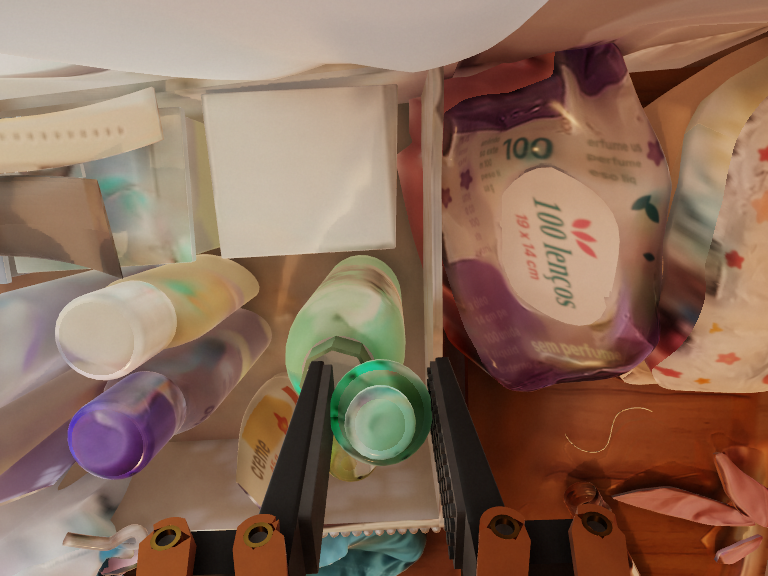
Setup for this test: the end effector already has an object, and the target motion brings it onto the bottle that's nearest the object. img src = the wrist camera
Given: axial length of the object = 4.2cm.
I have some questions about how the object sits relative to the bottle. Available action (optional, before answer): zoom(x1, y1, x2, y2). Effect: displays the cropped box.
zoom(270, 270, 570, 570)
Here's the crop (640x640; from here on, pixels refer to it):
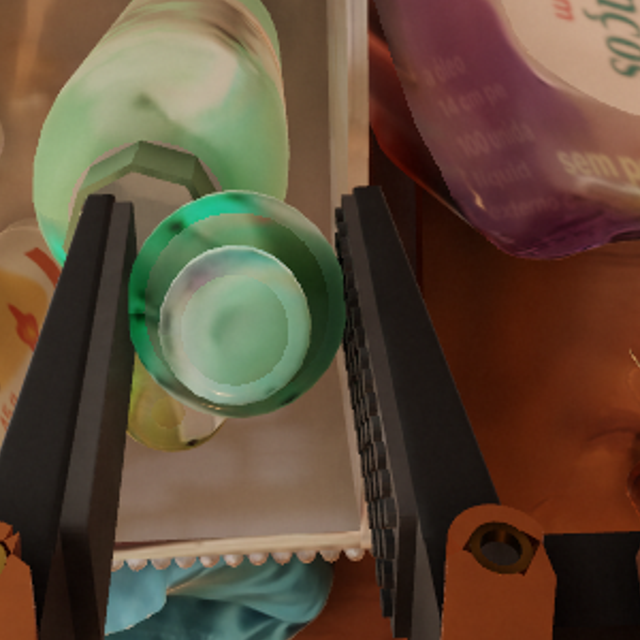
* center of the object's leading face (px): (237, 292)
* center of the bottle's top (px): (142, 239)
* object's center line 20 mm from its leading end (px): (236, 307)
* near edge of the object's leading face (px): (255, 191)
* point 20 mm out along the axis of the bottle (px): (128, 287)
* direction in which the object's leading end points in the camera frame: [0.00, 0.13, 0.99]
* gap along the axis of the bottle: 11.8 mm
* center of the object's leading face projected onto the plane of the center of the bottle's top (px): (238, 264)
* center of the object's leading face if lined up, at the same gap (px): (134, 266)
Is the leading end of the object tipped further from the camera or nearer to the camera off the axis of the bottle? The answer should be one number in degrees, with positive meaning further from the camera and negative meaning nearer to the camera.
18
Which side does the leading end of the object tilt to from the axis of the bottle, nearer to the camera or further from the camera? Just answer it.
further
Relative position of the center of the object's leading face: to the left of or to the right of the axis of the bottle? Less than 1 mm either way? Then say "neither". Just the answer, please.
right
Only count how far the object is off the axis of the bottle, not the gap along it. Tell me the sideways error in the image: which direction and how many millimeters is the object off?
Right, 17.6 mm
